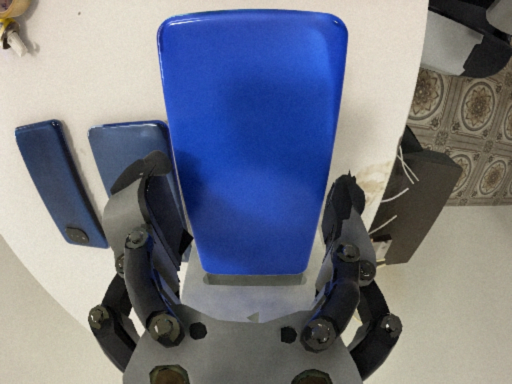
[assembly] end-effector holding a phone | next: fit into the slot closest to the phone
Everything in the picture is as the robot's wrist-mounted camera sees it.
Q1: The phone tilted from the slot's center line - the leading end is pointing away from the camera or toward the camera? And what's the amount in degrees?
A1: Away, 1.2°
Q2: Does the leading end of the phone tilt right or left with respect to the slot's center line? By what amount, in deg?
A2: Right, 0.7°
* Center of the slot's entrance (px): (254, 279)
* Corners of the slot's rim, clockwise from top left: (204, 271), (305, 272), (307, 284), (202, 284)
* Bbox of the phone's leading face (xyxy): [208, 268, 300, 275]
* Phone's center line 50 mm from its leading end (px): (253, 226)
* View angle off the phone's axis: 33.3°
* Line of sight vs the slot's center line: 32.9°
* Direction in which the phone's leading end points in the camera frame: [0.00, 0.79, 0.62]
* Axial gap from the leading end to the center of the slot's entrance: 7.0 mm
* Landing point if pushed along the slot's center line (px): (254, 277)
